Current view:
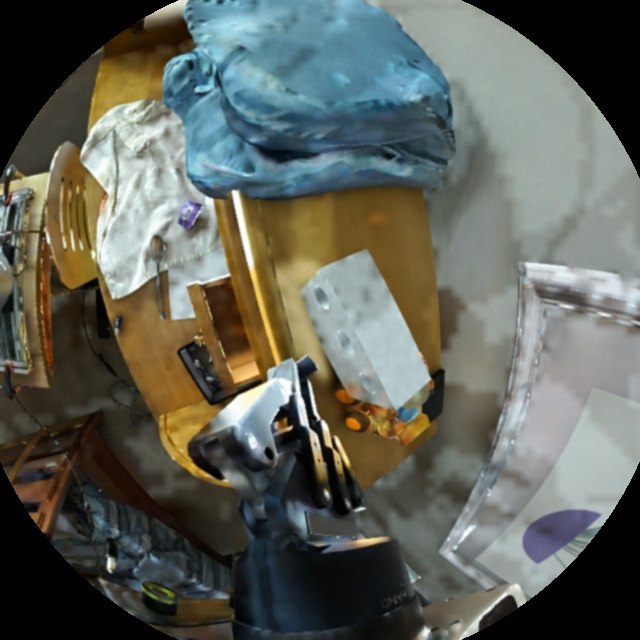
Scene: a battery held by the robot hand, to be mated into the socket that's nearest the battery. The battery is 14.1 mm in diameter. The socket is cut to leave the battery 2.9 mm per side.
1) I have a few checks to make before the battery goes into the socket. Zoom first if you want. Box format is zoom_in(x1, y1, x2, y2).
zoom_in(270, 320, 380, 430)
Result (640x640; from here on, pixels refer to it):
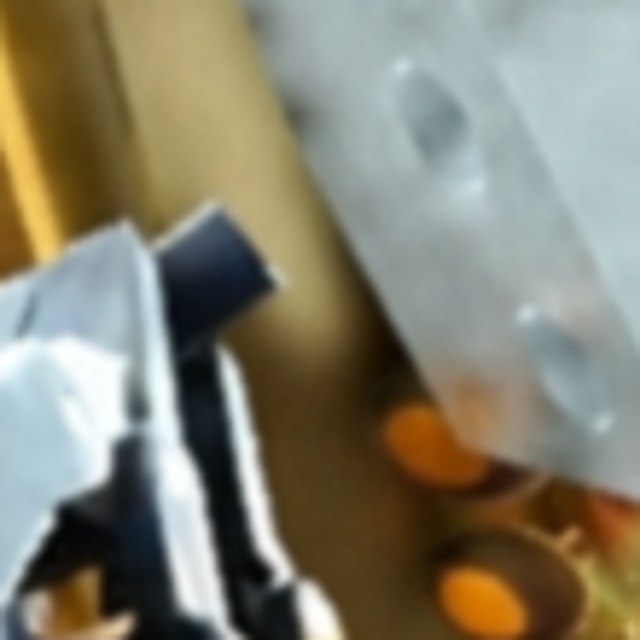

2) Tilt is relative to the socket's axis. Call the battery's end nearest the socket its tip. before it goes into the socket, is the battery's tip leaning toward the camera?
yes

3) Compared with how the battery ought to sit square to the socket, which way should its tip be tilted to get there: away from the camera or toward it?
Away from the camera

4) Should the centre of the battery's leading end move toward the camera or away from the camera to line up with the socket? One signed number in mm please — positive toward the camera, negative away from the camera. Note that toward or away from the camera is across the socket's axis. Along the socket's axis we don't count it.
+4.7

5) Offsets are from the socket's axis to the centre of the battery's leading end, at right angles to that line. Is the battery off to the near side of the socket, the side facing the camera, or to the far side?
far

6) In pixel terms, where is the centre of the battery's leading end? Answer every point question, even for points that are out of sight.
(251, 241)

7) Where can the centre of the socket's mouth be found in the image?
(436, 127)

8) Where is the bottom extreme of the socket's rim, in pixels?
(475, 190)

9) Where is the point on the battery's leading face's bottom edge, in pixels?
(284, 284)

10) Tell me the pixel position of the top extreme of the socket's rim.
(398, 64)

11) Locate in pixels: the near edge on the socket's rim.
(463, 110)

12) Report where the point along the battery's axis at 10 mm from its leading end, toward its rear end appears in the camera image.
(190, 287)

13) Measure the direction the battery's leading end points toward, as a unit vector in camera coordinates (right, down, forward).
[0.80, -0.59, 0.14]

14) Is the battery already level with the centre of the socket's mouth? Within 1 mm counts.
no

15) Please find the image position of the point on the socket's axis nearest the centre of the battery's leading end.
(258, 235)

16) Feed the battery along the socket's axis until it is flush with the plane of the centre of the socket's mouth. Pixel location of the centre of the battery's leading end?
(426, 135)
